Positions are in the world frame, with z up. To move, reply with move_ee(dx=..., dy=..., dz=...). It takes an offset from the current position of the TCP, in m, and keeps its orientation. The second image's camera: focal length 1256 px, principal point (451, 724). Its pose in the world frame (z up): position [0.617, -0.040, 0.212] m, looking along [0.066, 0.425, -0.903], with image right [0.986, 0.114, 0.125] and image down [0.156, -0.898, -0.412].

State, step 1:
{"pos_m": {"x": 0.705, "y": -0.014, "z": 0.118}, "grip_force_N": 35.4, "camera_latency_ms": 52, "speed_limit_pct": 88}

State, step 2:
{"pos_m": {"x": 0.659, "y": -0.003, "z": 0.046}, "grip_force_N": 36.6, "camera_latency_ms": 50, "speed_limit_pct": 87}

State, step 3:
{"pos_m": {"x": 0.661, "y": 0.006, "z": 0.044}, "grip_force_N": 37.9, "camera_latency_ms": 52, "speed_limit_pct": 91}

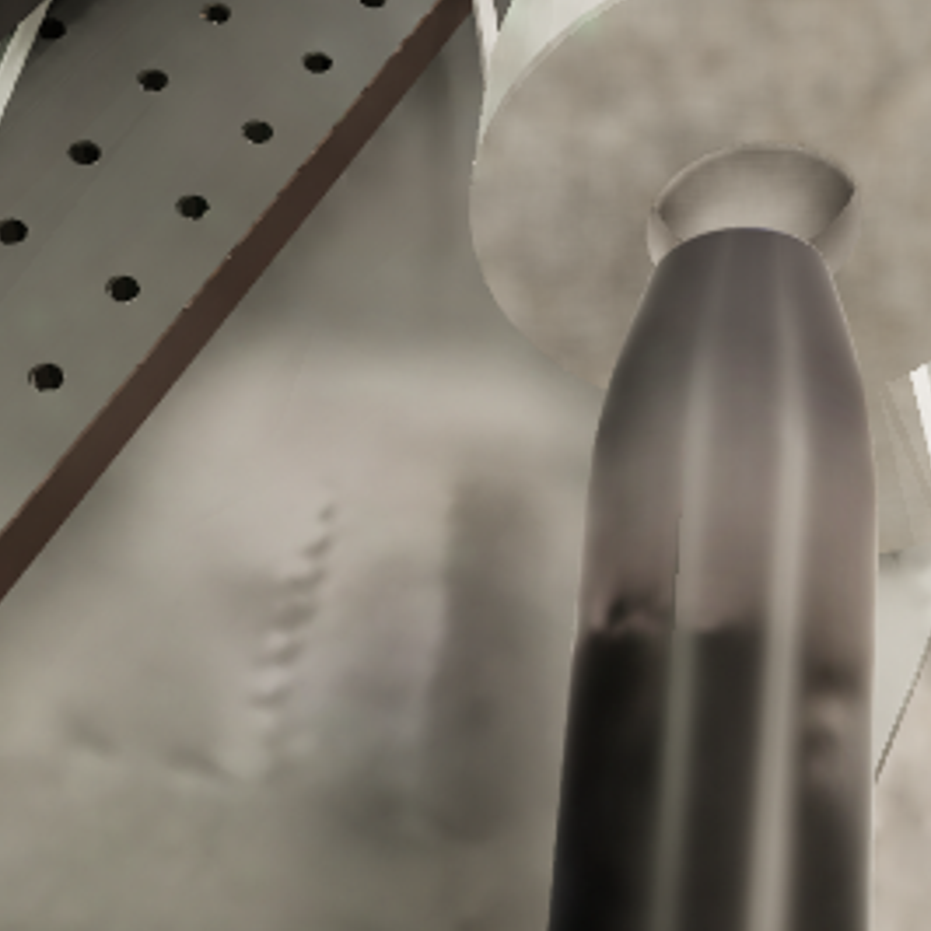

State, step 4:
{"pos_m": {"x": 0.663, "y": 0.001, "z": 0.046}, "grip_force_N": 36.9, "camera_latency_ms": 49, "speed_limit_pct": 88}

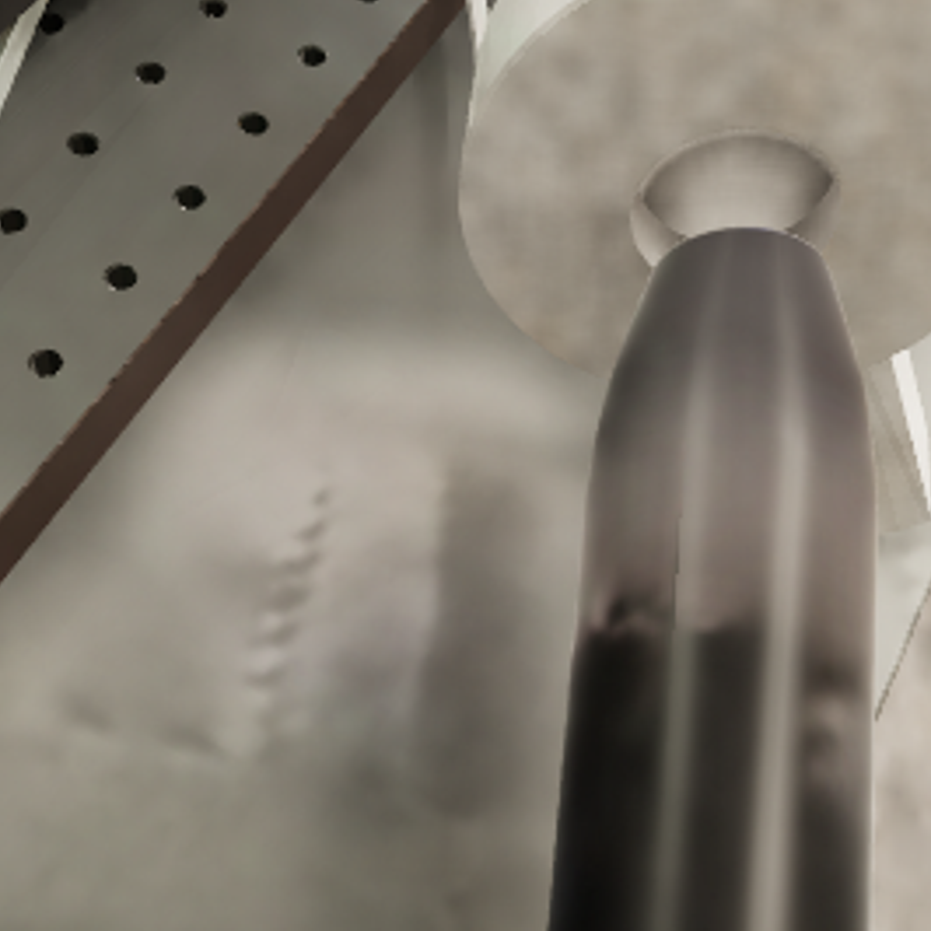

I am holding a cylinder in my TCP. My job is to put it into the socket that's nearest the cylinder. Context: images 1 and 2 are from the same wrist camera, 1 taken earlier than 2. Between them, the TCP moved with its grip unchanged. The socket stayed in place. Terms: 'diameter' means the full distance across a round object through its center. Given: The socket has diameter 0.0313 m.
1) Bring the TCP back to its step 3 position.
move_ee(dx=-0.002, dy=0.005, dz=-0.002)
